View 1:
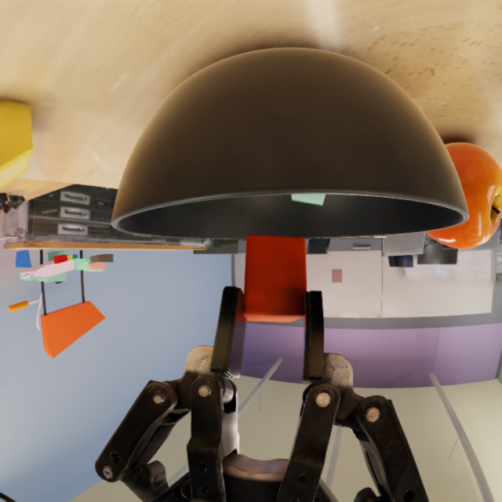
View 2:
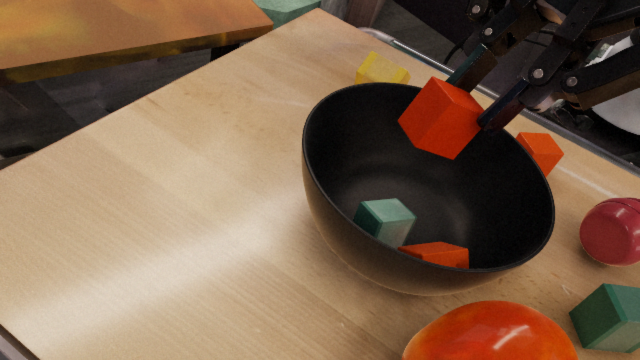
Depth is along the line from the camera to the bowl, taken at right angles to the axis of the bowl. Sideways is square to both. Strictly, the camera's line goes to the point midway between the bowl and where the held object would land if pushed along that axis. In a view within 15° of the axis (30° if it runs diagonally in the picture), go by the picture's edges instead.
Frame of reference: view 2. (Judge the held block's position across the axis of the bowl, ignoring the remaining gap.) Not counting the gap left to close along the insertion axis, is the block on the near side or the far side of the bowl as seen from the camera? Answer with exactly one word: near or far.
far
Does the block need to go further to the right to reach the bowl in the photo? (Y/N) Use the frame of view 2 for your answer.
Y
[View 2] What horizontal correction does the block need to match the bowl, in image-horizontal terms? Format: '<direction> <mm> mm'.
right 9.0 mm
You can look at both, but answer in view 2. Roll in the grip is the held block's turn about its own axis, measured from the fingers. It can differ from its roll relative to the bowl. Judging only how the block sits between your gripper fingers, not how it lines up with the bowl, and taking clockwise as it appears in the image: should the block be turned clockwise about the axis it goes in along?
No
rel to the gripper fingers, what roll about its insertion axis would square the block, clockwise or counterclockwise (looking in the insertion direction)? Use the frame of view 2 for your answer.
counterclockwise
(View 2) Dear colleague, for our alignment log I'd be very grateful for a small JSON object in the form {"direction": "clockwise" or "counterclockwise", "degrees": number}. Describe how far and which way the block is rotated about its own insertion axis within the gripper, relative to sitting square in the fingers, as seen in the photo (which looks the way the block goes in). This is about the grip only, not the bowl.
{"direction": "clockwise", "degrees": 12}
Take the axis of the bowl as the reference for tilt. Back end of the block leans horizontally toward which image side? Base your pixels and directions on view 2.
Right
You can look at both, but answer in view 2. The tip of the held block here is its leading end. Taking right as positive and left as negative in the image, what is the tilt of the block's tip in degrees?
-12°
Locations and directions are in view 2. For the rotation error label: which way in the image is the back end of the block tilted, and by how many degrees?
Right, 12°
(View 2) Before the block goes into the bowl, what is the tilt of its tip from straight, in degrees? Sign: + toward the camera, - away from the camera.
+16°
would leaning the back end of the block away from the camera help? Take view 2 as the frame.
no
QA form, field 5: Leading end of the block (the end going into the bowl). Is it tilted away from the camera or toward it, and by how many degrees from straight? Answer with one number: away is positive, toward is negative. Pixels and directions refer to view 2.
-16°
